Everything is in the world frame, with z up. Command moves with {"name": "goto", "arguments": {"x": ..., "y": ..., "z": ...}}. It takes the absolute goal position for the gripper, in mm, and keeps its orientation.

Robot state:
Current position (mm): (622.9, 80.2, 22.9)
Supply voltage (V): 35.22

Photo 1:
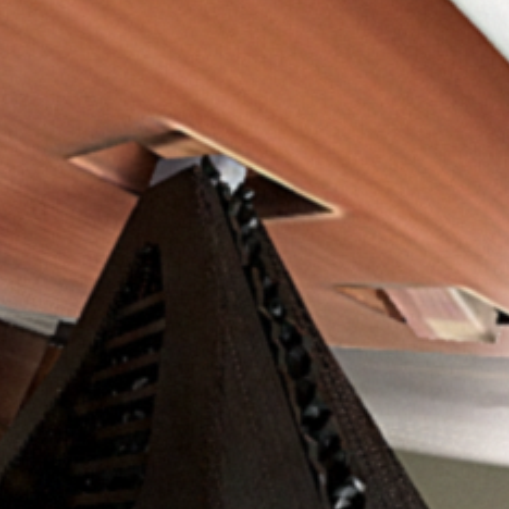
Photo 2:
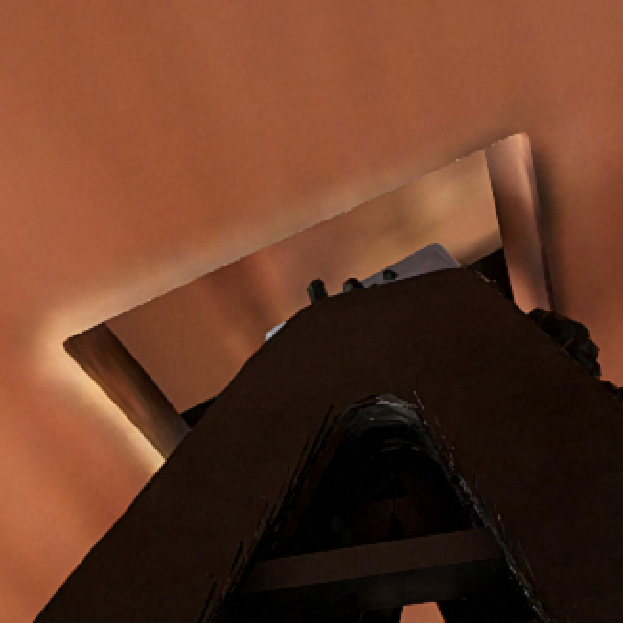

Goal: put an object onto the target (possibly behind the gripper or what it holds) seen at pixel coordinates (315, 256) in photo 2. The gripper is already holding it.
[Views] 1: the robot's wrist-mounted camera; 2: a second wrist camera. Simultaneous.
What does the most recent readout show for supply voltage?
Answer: 35.22 V
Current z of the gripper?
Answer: 22.9 mm
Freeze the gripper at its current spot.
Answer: {"name": "goto", "arguments": {"x": 622.9, "y": 80.2, "z": 22.9}}
